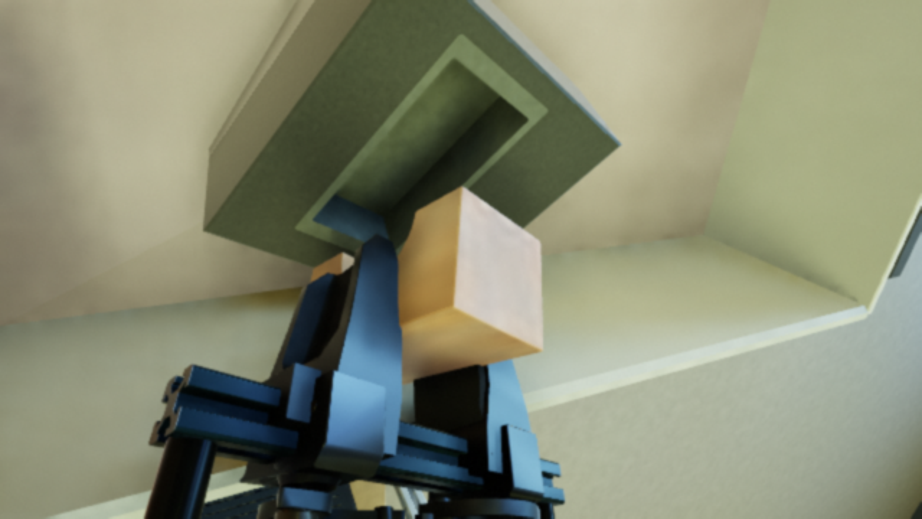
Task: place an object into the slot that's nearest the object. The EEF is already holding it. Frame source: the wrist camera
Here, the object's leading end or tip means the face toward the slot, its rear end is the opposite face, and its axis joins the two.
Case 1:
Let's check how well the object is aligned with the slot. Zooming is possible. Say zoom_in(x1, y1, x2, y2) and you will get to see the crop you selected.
zoom_in(170, 0, 660, 490)
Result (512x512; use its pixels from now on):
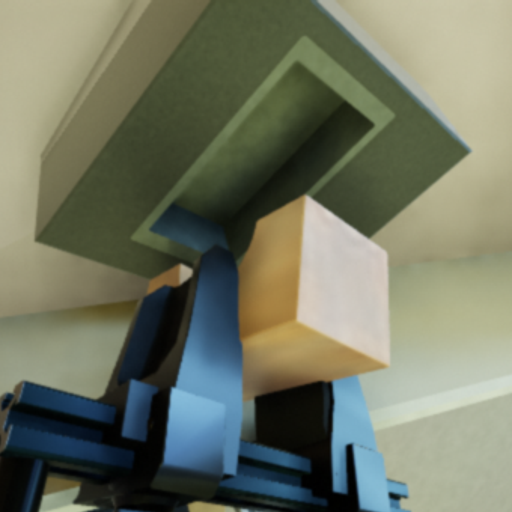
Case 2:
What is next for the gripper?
Tilt the object's rear end 20° to the right and 7° nearer to the camera, pivoting on its leading end. Move the object 6.6 mm to the right and 9.8 mm nearer to the camera. Then push it straight in.
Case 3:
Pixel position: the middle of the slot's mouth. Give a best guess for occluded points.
[259, 178]
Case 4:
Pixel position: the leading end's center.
[260, 266]
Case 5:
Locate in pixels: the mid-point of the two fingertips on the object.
[253, 298]
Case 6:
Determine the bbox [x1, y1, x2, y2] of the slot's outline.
[147, 59, 375, 264]
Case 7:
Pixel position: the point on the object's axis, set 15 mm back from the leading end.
[253, 318]
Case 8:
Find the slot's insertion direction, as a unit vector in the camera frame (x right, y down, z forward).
[-0.26, -0.74, 0.62]
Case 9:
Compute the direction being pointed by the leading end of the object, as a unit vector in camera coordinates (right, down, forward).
[0.06, -0.86, 0.50]
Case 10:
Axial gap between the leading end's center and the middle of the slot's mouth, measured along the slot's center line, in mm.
21.8 mm
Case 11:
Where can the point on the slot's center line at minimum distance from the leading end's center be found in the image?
[277, 234]
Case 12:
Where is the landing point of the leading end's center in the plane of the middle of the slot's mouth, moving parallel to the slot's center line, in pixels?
[244, 210]
